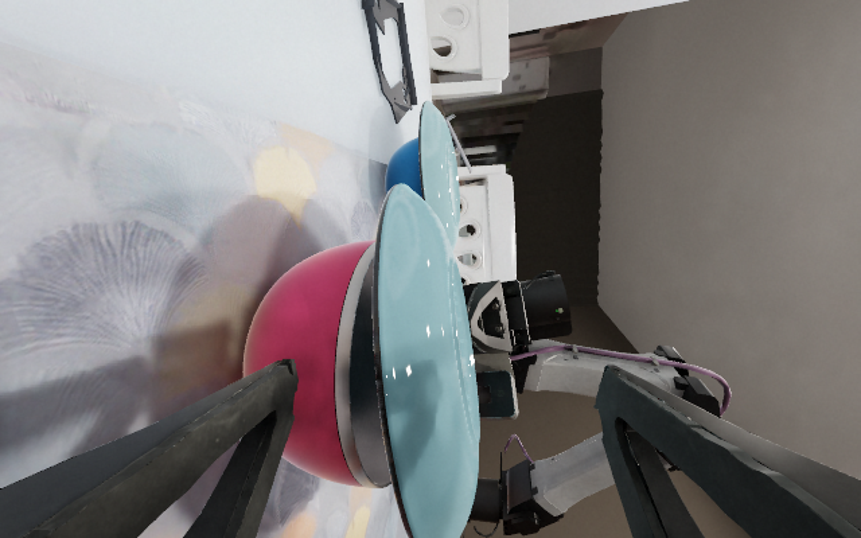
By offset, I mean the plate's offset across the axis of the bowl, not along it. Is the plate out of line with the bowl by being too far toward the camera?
No
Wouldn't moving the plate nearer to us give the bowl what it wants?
Yes
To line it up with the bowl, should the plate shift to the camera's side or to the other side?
the camera's side
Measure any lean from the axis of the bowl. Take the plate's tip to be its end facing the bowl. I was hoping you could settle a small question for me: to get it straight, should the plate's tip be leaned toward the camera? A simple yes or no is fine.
No
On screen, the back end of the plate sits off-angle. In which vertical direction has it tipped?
Up
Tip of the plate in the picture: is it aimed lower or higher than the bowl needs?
lower
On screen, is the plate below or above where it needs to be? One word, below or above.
above
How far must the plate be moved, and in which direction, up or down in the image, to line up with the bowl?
2.4 mm down
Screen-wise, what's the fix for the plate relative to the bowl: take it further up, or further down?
Take it further down on the screen.
